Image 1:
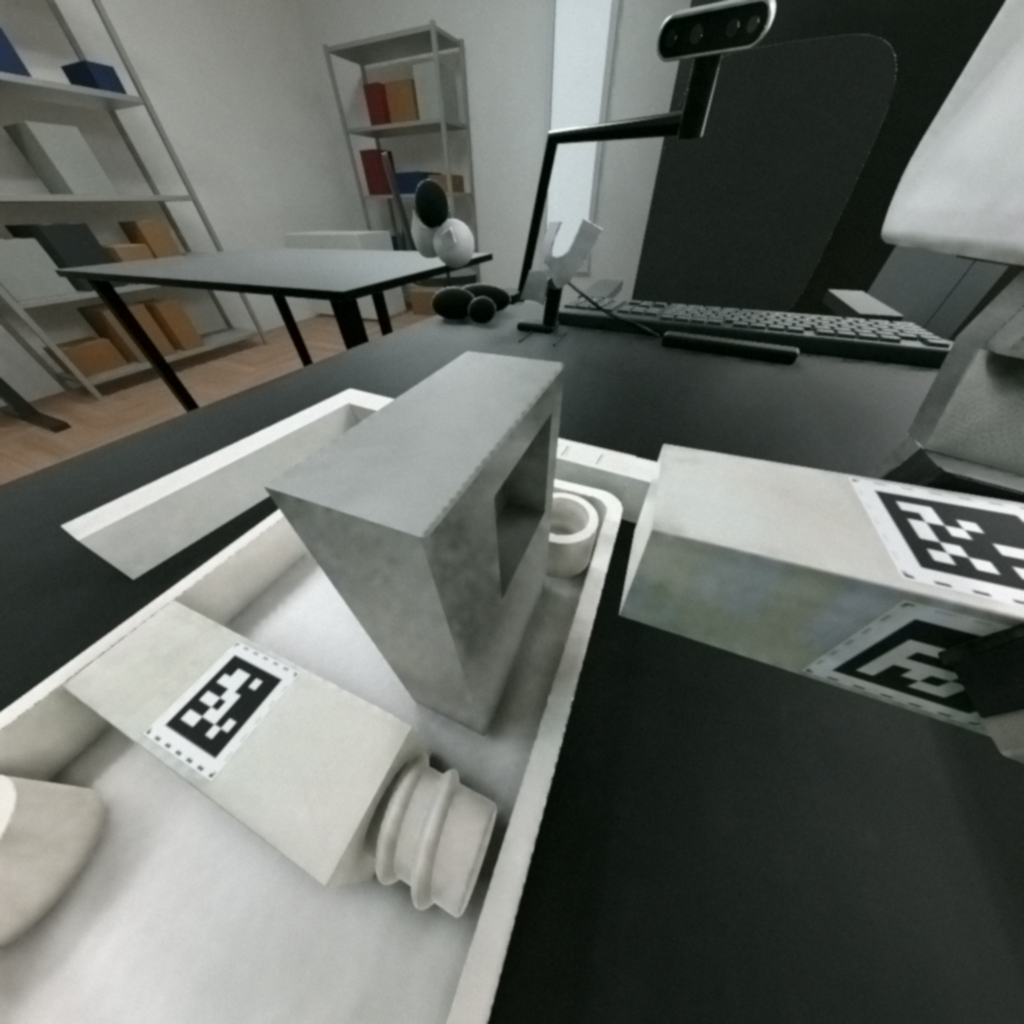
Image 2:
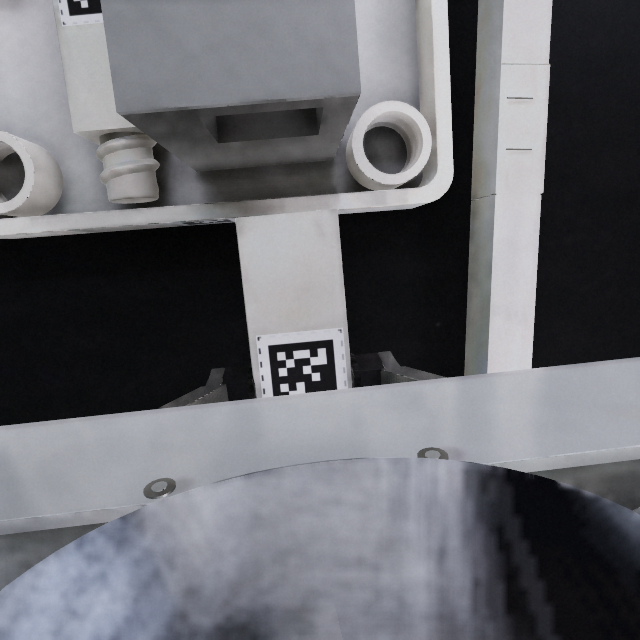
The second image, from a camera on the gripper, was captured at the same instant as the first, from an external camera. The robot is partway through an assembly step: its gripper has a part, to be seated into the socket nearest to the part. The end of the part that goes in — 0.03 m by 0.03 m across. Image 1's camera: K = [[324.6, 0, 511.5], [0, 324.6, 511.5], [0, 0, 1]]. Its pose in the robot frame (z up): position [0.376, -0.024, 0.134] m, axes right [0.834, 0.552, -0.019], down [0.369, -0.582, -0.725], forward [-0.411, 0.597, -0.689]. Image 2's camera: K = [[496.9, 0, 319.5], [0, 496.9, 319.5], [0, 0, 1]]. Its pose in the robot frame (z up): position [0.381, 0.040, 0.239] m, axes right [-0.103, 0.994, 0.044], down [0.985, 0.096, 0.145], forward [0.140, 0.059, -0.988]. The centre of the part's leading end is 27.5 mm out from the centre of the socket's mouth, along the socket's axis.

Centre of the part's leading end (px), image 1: [641, 529]
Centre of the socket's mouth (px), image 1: [526, 506]
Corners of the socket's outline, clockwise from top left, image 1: [551, 412], [544, 512], [501, 600], [494, 496]
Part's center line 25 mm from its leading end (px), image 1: [762, 559]
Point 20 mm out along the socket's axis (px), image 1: [607, 527]
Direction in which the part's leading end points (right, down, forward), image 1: [-0.92, -0.24, 0.30]
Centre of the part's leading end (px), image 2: [287, 217]
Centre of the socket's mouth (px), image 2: [265, 127]
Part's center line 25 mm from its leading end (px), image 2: [295, 294]
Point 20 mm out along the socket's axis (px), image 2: [272, 193]
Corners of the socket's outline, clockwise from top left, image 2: [198, 117], [323, 107], [318, 134], [218, 143]
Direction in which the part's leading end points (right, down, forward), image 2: [-0.09, -0.99, -0.13]
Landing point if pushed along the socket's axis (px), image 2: [278, 127]
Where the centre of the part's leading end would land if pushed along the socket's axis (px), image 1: [532, 501]

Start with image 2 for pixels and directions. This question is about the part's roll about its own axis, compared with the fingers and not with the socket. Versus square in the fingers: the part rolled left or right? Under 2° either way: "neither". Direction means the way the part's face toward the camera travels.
neither

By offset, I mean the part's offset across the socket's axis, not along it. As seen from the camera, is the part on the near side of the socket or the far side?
far

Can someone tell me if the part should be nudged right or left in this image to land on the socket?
It should be nudged left.

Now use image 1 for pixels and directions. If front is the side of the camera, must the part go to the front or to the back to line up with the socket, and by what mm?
To the front, 4.3 mm.

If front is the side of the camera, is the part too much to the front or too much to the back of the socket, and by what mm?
Too much to the back, 4.3 mm.

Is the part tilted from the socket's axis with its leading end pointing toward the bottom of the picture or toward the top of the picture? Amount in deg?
1° down
